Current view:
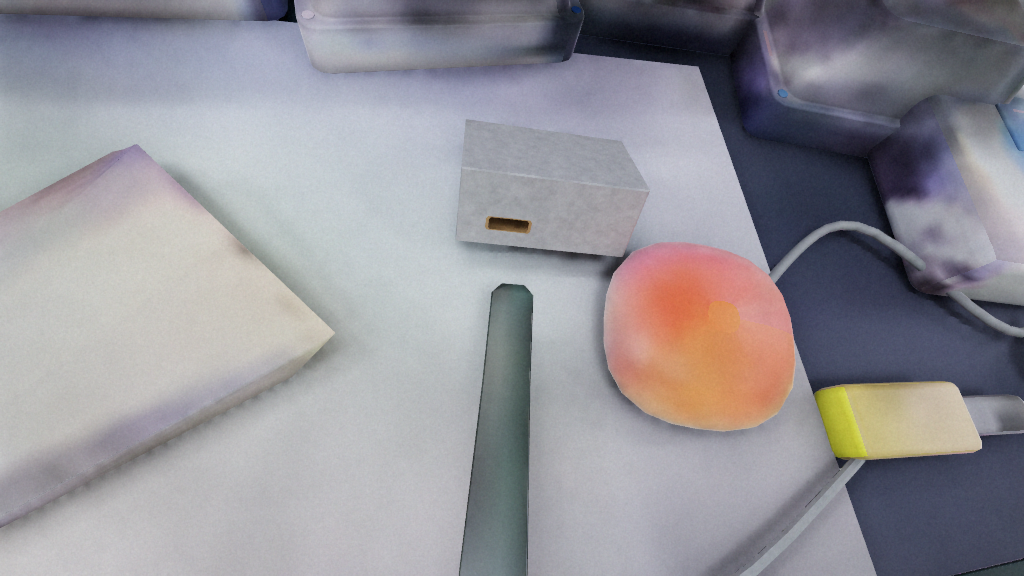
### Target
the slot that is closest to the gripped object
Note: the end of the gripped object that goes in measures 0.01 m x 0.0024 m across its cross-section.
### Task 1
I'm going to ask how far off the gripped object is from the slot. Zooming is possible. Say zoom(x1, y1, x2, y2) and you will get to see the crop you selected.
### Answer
zoom(380, 170, 630, 420)
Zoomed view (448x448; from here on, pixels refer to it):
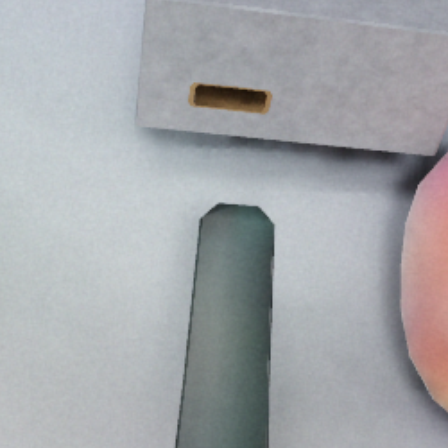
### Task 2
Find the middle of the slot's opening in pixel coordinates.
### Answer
x=230, y=98
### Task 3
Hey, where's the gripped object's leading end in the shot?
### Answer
x=238, y=208
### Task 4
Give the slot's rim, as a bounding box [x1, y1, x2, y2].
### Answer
[192, 83, 267, 112]
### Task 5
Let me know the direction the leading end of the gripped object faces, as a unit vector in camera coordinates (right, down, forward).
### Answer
[0.06, -0.80, 0.59]
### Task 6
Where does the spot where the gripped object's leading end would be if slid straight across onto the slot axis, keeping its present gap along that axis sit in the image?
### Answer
x=238, y=210
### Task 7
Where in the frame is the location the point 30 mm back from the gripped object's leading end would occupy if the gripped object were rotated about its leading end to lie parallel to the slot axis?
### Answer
x=252, y=395
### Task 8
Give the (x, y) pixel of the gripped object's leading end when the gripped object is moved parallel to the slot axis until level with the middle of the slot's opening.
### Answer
x=229, y=97
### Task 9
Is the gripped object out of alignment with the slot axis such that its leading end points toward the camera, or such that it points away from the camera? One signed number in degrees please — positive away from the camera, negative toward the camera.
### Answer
-12
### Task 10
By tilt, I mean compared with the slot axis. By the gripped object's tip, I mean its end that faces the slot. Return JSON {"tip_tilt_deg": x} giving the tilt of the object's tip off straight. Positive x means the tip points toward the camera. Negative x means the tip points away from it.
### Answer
{"tip_tilt_deg": 12}
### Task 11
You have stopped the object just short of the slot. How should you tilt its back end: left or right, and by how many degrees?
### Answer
Right, 7°
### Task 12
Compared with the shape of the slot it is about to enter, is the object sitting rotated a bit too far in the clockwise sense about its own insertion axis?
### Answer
No
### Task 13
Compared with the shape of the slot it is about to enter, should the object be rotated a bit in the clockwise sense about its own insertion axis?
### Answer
Yes
